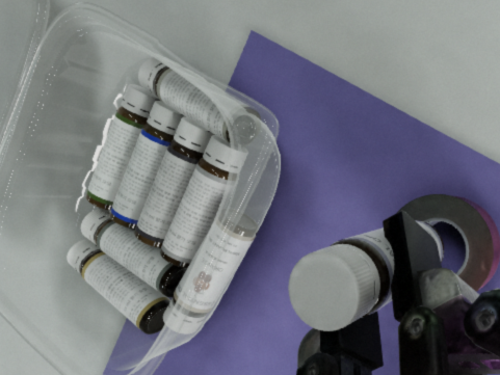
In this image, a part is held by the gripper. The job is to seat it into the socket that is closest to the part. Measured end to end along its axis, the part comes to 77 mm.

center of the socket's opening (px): (437,250)
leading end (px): (417,248)
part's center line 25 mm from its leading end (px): (394,258)
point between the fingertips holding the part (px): (378,246)
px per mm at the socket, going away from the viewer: 2.1
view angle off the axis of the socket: 15.6 degrees
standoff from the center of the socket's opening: 27.2 mm
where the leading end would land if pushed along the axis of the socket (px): (435,243)
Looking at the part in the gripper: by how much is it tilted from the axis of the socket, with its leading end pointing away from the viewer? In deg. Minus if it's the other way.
-2.6
